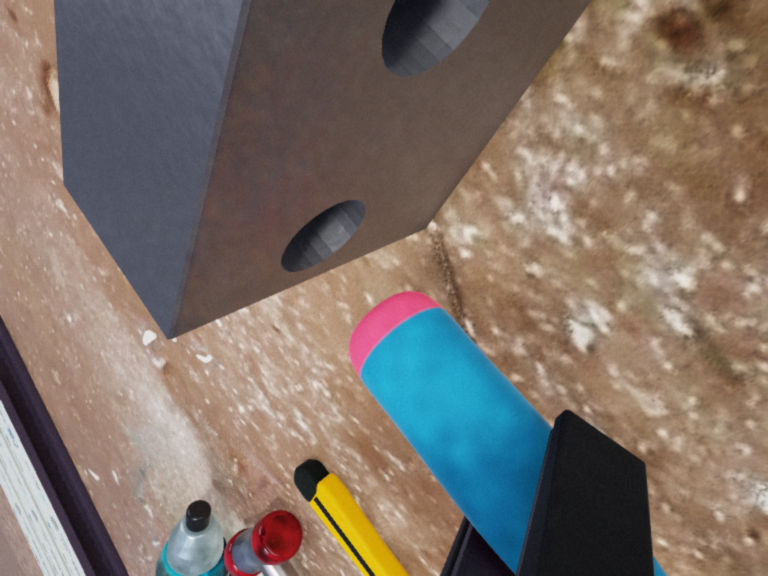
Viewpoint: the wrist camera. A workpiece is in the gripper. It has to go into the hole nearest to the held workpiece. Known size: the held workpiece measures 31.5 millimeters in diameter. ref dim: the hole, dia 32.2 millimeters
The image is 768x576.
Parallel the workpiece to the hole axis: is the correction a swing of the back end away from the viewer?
yes

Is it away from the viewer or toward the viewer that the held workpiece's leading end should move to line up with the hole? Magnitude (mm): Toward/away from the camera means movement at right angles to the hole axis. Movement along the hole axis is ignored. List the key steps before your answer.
Leading end at [383, 321], hole at [324, 237]
Gap along the axis ≈ 32.5 mm
Pushed straight in, it lands at [319, 242]
Its miss has a component of 0.9 px away from the viewer
Scale that way ≈ 1.22 px/mm
Offset = 0.9 / 1.22 = 0.7 mm
So: 0.7 mm toward
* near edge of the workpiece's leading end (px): [370, 305]
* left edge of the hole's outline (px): [284, 270]
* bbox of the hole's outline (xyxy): [280, 199, 365, 272]
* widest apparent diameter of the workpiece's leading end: 91 px
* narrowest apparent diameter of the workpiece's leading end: 38 px
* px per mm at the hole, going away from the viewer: 1.2
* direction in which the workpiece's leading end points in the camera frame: [-0.58, -0.67, 0.46]
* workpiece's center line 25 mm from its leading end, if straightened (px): [437, 387]
